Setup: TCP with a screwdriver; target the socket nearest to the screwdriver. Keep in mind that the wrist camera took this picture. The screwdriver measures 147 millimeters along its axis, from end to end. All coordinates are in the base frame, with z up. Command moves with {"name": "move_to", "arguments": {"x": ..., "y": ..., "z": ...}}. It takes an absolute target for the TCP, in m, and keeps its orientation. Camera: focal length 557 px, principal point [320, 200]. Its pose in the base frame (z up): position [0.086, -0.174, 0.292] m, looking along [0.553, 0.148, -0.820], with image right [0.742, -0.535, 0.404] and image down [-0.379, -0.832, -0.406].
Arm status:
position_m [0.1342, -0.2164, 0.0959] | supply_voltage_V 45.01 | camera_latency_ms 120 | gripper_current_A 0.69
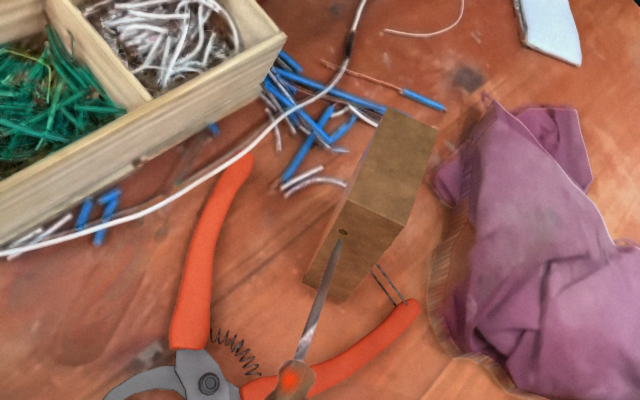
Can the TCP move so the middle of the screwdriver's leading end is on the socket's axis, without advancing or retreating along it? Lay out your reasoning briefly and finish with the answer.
Now at [0.1342, -0.2164, 0.0959]
Move by [0.0003, -0.0005, -0.0034]
x: 0.1342 + 0.0003 = 0.1345
y: -0.2164 - 0.0005 = -0.2169
z: 0.0959 - 0.0034 = 0.0925
Answer: {"name": "move_to", "arguments": {"x": 0.1345, "y": -0.2169, "z": 0.0925}}
